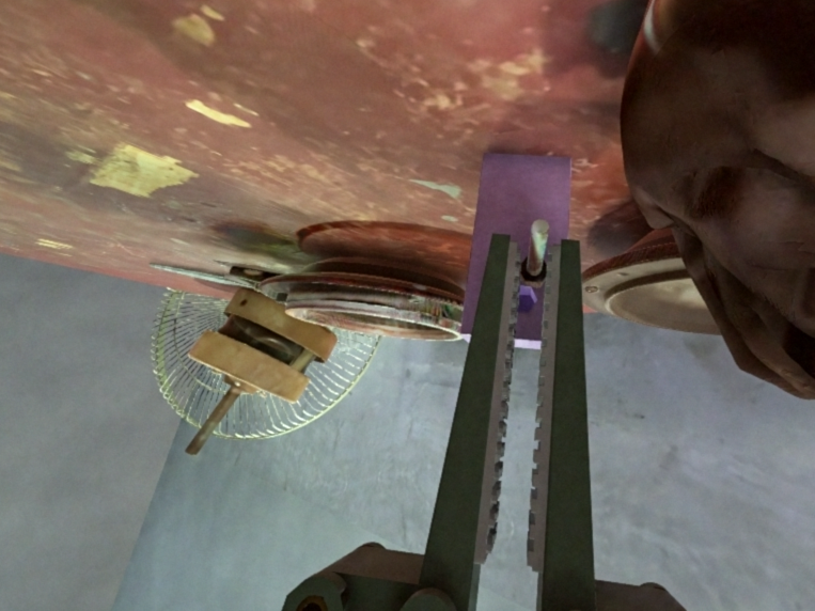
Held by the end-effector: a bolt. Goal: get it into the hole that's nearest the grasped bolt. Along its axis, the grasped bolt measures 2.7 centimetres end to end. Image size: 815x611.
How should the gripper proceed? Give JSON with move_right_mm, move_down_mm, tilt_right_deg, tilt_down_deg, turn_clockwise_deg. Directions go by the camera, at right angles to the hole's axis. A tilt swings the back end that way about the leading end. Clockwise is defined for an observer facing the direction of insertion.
{"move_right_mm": -4.0, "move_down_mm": 1.5, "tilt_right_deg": -3, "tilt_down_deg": 10, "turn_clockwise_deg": 0}
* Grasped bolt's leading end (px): (533, 274)
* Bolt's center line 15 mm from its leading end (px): (535, 249)
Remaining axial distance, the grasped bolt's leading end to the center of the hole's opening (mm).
Unclear when looking along the axis: probably 14 to 30 mm. A look from the side would settle it.
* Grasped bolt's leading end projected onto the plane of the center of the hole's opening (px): (533, 294)
